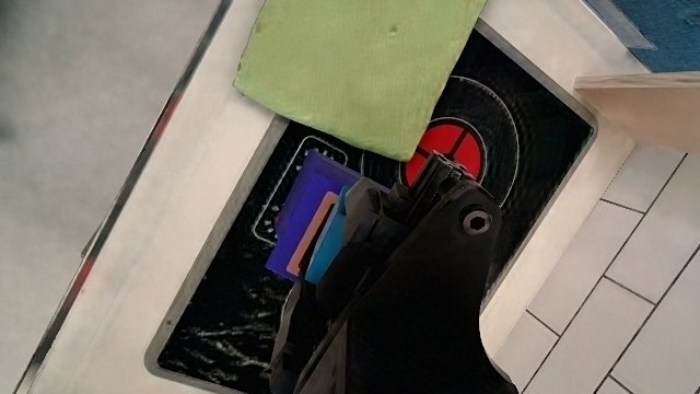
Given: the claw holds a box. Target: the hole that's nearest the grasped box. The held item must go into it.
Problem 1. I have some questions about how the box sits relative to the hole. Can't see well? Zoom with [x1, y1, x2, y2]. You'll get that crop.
[250, 80, 520, 350]
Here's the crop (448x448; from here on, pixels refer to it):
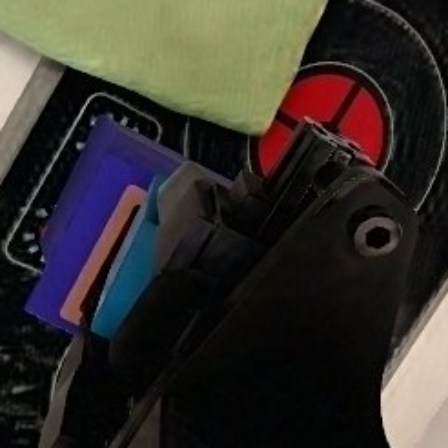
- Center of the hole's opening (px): (164, 287)
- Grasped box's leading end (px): (187, 248)
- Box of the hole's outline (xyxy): [77, 202, 254, 367]
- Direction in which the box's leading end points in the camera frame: [0.07, -0.35, 0.93]
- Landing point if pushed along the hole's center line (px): (187, 241)
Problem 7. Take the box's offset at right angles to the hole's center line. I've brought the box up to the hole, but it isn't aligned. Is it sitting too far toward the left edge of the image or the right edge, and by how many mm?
The right edge, 5.1 mm
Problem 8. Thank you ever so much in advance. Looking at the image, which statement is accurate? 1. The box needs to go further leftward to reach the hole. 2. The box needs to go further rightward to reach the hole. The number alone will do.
1
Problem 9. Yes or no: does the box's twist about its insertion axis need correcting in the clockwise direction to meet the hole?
Yes
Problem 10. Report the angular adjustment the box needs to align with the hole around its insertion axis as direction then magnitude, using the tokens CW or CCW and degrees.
CW 3
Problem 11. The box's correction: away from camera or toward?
Away from the camera.
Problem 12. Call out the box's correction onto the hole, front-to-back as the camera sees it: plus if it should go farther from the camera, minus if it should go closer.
+13.2 mm
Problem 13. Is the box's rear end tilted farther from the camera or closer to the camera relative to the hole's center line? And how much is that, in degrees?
Farther, 6°
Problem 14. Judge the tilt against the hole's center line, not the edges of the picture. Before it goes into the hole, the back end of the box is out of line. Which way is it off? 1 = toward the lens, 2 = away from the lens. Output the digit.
2
